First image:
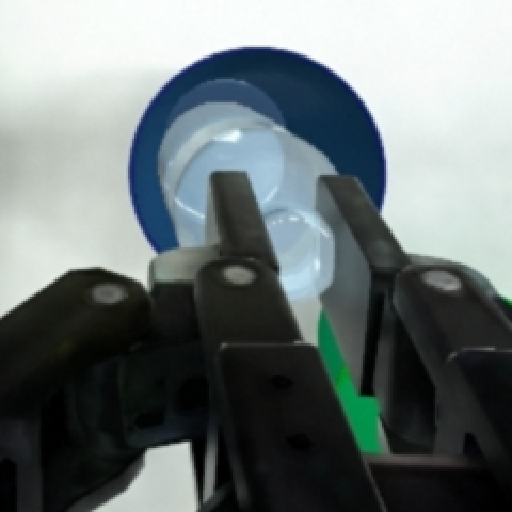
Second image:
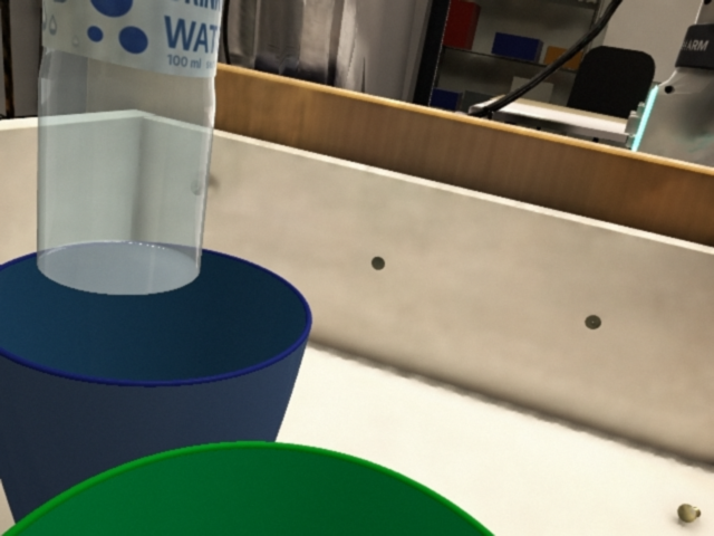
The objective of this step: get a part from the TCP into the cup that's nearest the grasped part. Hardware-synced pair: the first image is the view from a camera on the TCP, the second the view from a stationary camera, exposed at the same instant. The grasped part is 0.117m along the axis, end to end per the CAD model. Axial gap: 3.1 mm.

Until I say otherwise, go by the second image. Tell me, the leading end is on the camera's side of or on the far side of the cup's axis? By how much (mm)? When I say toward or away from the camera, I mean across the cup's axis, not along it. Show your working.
The second image: leading end at [121, 268], cup at [153, 296]
The first image: leading end at [220, 163], cup at [257, 174]
Let g be the gap along the axis, d the offset away from the second image's camera, and s the offset to the right in the second image
s ≈ -7.7 mm
In the second image it looks 6.6 mm out along the axis: 0.91 g + 0.42 d + 0.01 s = 6.6
In the first image it looks -9.4 mm out along the axis: 0.22 g - 0.96 d + 0.18 s = -9.4
Solving: g = 3.2 mm, d = 9.1 mm
So: 9.1 mm to the far side

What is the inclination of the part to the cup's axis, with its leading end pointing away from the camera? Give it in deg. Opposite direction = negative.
-1
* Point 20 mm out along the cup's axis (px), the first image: [268, 186]
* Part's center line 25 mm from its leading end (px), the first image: [230, 176]
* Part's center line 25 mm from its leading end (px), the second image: [126, 169]
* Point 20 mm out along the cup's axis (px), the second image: [158, 217]
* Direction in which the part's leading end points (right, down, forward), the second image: [-0.17, 0.93, 0.32]
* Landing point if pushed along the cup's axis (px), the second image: [121, 280]
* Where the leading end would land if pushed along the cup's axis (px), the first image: [219, 162]
